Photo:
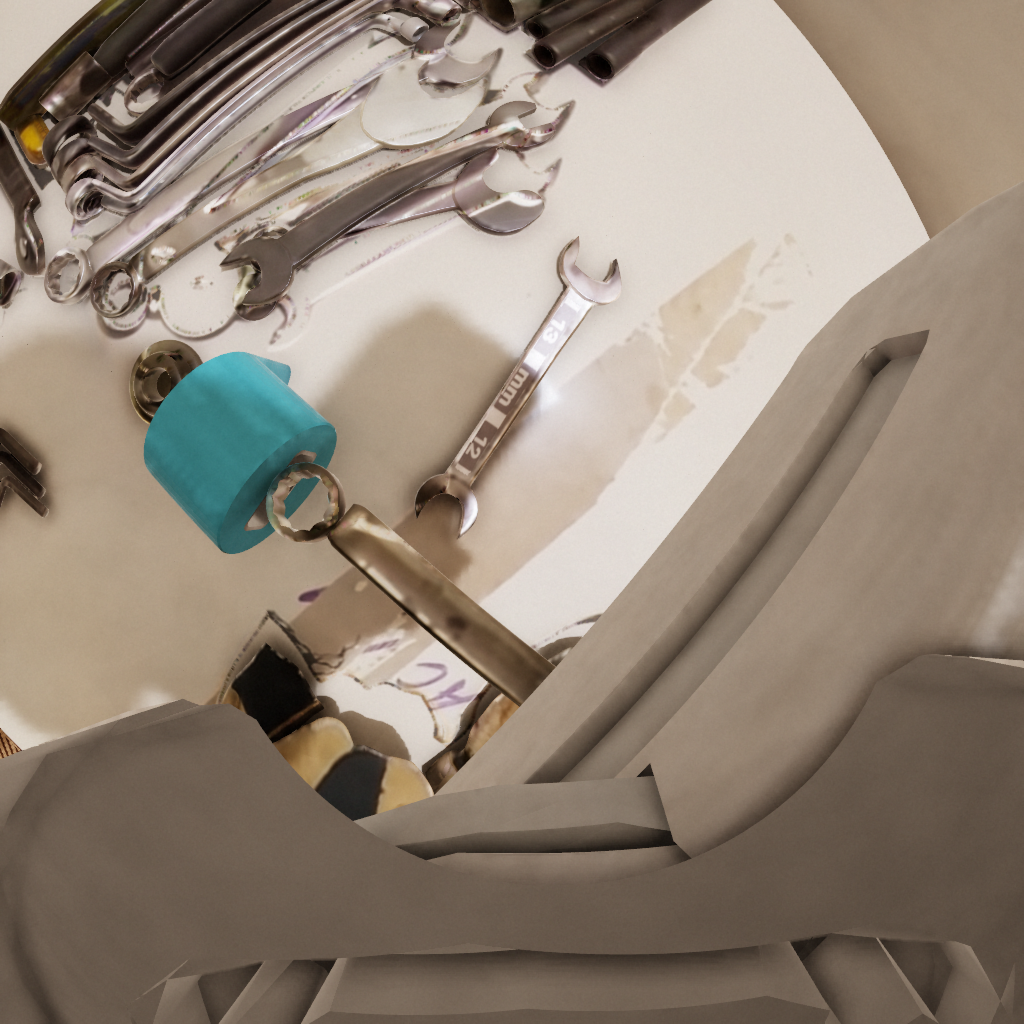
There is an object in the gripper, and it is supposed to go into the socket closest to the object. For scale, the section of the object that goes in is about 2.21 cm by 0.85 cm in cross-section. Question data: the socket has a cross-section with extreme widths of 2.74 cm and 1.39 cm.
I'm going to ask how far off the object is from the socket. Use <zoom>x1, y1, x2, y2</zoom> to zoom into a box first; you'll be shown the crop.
<zoom>160, 360, 520, 720</zoom>
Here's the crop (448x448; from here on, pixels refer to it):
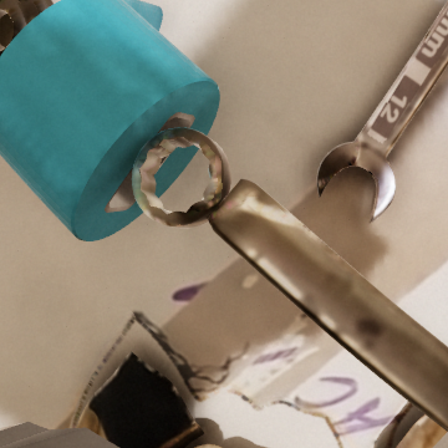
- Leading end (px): (147, 148)
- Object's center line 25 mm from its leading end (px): (224, 218)
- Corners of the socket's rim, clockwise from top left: (171, 116), (193, 121), (131, 205), (105, 208)
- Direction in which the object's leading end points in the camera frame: [-0.78, -0.62, 0.06]
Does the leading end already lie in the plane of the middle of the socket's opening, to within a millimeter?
Yes
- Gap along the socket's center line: 0 mm
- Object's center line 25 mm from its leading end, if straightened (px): (225, 220)
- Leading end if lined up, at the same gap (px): (151, 164)
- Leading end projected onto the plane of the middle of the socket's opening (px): (146, 147)
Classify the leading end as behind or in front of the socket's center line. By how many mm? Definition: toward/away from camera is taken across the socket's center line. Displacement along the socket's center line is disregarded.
9 mm in front
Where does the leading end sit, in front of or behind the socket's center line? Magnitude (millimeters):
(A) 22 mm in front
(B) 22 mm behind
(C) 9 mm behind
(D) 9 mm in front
D
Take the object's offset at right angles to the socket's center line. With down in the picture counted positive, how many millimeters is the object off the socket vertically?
-2 mm
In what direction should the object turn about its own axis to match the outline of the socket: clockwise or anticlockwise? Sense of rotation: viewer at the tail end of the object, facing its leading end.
Anticlockwise
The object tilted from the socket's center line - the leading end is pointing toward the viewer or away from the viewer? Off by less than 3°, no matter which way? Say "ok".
Away
